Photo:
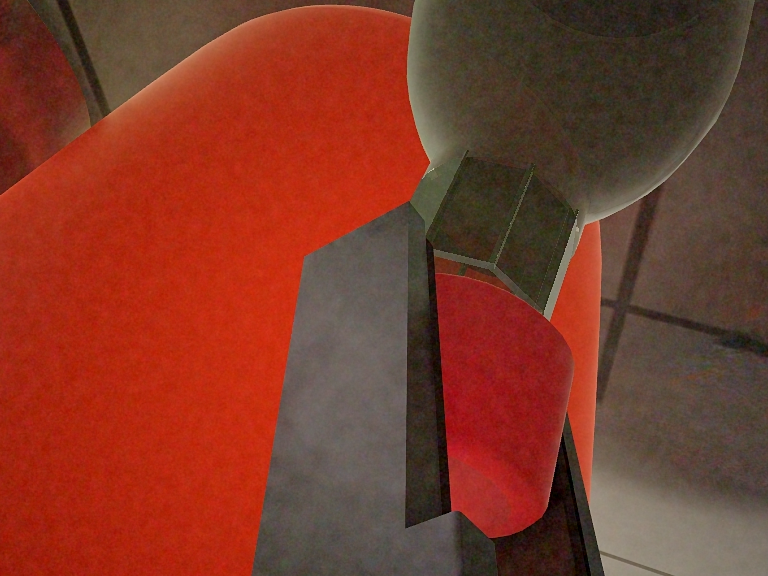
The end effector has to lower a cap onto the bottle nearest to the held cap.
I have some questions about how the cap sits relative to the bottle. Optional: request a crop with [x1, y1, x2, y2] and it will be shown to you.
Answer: [350, 120, 730, 500]
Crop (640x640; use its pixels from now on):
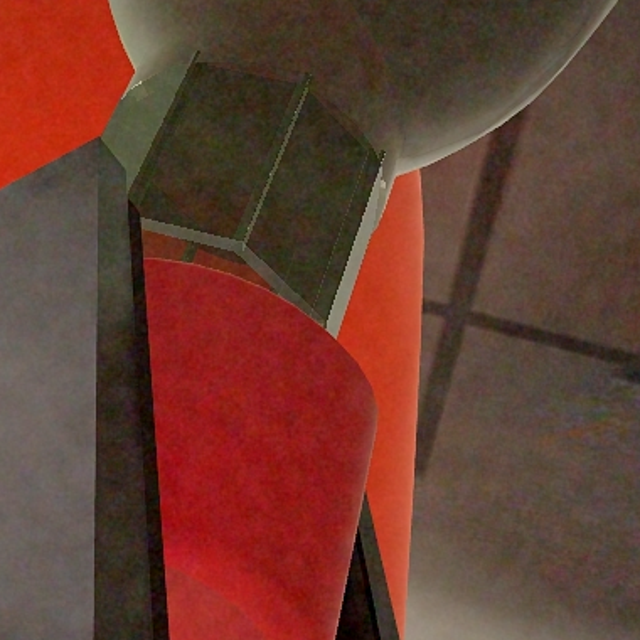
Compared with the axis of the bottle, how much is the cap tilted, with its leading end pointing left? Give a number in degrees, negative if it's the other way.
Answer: 5
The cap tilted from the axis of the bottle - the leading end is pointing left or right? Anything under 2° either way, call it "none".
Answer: left
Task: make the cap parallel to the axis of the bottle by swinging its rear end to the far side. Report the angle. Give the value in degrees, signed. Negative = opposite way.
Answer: 0
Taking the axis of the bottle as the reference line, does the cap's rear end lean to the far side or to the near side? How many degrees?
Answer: 0°
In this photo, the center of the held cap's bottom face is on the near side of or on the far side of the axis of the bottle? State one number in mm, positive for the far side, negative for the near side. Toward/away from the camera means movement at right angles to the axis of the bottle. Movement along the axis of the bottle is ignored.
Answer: -0.4
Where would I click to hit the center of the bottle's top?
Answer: (180, 322)
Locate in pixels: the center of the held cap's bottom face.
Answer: (187, 367)
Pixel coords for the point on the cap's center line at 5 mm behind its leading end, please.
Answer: (172, 417)
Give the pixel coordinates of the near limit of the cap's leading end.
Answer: (233, 261)
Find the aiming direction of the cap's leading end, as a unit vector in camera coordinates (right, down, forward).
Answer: [0.29, -0.77, 0.57]
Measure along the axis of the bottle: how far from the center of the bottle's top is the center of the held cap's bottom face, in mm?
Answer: 4.1 mm
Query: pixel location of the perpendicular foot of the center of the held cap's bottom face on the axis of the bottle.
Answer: (164, 360)
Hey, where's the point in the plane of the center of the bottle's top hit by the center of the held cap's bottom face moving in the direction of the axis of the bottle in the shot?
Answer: (203, 329)
